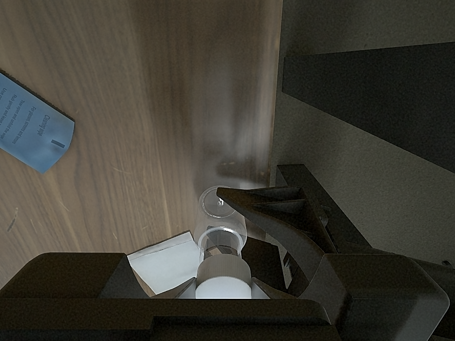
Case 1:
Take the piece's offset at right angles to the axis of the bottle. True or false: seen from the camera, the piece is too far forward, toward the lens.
True
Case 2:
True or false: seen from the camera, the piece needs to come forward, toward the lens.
False
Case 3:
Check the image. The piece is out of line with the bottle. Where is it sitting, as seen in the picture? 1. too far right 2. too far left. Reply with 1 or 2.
1
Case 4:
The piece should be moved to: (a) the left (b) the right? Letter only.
a
